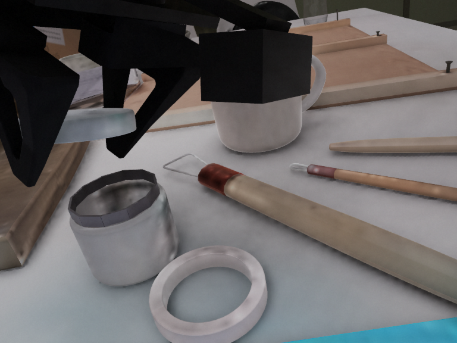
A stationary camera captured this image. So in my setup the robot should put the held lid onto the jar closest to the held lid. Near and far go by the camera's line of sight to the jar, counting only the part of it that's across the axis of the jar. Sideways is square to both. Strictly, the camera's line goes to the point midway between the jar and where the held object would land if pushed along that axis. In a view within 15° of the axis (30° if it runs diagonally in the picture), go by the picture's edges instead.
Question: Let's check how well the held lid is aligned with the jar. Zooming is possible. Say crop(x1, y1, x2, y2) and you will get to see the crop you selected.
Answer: crop(0, 0, 260, 260)
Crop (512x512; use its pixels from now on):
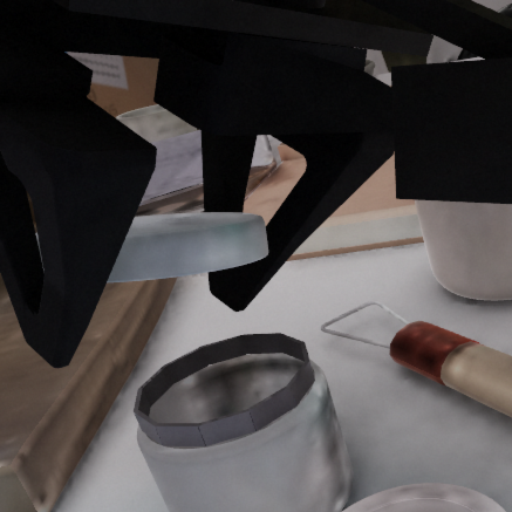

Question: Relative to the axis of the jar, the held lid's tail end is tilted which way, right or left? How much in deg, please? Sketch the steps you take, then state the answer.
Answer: Bottom at (158, 261)
10 mm back along its center line: (153, 226)
If it were straight, that would be at (145, 228)
The difference has a component of 7.6 px right
At about 3.82 px/mm, that's 7.6 / 3.82 = 2.0 mm
Its tail end leans asin(2.0 / 10) = 12° that way, so its bottom points left
Final answer: 12° right

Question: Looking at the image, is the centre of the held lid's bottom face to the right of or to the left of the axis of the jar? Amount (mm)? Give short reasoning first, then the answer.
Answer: Bottom at (158, 261), jar at (223, 375)
Gap along the axis ≈ 39.3 mm
Pushed straight on, it lands at (204, 379)
Its miss has a component of 19.4 px left
Scale that way ≈ 3.41 px/mm
Offset = 19.4 / 3.41 = 5.7 mm
Final answer: 5.7 mm left

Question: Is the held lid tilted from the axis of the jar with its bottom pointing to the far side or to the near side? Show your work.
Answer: If it were straight, the held lid would be seen about 74° from end-on
It's seen about 82° from end-on
Its tail end leans 82 - 74 = 8° to the far side, so its bottom points to the near side
Final answer: Near side
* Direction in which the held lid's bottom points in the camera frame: [0.05, 0.96, 0.27]
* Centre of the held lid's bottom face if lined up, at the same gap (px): (179, 257)
